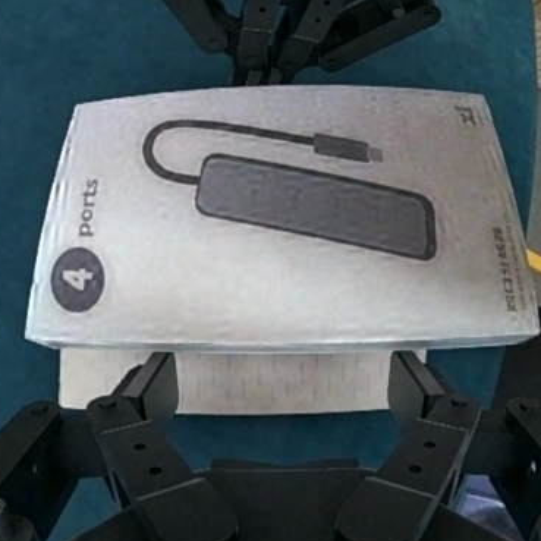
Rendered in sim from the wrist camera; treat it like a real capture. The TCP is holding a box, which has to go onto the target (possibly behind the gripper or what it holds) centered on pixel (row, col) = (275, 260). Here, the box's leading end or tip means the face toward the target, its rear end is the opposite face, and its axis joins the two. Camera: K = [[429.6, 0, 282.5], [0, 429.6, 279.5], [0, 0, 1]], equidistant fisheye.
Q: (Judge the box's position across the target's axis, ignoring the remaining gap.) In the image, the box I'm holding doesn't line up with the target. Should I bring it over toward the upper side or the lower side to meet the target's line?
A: lower
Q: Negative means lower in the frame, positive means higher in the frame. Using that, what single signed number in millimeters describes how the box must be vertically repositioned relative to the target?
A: -19.8 mm
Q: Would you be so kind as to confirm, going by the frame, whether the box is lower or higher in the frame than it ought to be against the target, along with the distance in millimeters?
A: Higher, 19.8 mm
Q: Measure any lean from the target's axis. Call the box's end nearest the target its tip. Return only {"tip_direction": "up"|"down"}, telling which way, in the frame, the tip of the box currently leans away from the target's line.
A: {"tip_direction": "down"}
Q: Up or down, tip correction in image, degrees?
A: Up 15°
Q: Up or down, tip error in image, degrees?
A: Down 15°
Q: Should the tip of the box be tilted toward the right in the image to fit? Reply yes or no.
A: no
